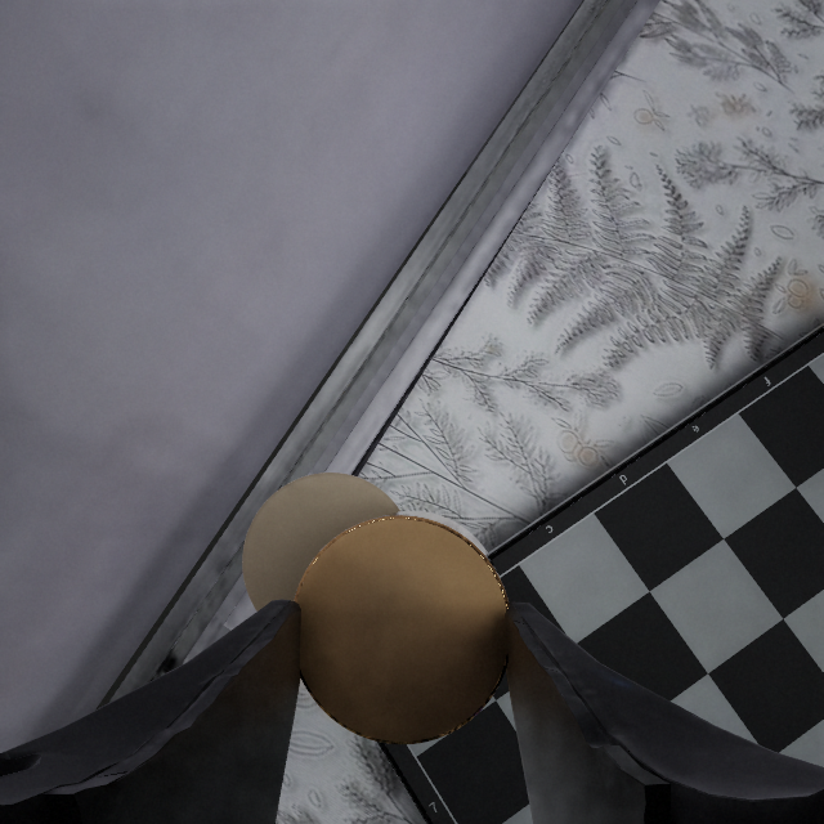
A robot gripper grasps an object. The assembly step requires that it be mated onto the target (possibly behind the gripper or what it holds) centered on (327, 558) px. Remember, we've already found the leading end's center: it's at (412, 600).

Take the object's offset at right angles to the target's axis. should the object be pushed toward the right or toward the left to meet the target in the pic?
toward the left
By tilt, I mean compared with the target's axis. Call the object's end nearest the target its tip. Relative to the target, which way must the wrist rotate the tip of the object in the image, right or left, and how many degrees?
Left, 3 degrees
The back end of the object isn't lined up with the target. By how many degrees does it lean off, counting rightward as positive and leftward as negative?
-3°
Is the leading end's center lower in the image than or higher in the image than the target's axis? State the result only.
lower
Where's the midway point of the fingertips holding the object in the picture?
(400, 596)
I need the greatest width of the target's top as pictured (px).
179 px
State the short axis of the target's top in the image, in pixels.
171 px
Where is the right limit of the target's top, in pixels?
(414, 558)
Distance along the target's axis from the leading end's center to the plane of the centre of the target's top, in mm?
Unclear from nearly end-on: probably 0 to 14 mm. A side view would help.
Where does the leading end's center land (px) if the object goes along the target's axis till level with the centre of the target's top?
(413, 599)
